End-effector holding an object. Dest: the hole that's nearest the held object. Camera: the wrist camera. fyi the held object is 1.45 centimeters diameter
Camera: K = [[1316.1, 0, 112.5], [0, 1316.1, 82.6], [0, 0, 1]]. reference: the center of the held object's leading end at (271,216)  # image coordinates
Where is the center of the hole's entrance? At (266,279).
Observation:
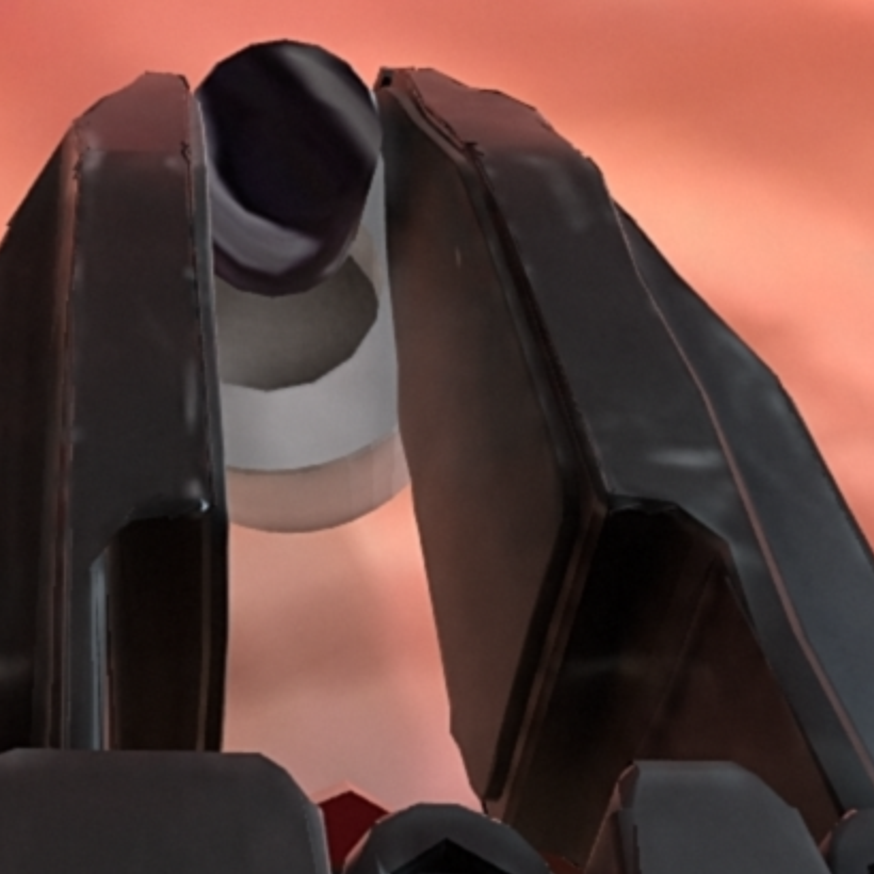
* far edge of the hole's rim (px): (247,177)
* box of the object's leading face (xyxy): [187, 141, 356, 295]
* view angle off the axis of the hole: 22°
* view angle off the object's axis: 24°
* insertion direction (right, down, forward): [0.18, 0.49, 0.85]
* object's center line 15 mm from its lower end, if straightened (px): (257,137)
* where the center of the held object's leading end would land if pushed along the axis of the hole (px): (277,252)

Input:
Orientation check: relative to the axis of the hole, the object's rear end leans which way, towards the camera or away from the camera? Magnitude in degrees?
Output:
1° towards

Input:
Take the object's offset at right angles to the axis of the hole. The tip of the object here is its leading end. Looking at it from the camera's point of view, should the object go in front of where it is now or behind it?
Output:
front
